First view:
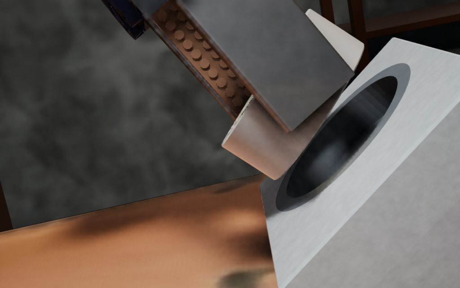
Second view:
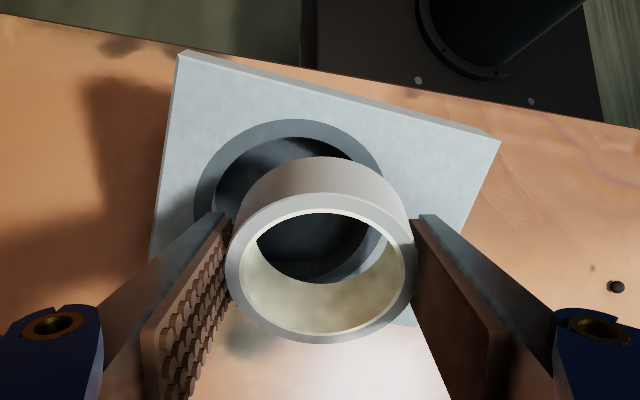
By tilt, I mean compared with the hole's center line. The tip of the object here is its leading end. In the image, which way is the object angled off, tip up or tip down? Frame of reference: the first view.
Tip up
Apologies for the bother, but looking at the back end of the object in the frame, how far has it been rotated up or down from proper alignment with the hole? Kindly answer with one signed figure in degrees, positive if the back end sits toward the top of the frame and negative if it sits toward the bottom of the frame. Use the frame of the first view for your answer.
-8.3°
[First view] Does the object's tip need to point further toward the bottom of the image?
Yes
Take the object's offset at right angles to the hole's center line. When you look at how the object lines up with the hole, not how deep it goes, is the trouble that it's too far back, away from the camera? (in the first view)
No
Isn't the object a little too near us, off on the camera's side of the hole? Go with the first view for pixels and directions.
Yes
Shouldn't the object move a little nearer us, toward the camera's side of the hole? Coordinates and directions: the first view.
No
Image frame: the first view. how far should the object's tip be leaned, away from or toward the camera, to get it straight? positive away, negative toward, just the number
+5.7°
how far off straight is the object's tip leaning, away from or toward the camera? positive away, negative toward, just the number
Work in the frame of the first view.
-5.7°
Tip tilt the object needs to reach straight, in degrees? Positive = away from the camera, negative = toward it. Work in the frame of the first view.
+5.7°
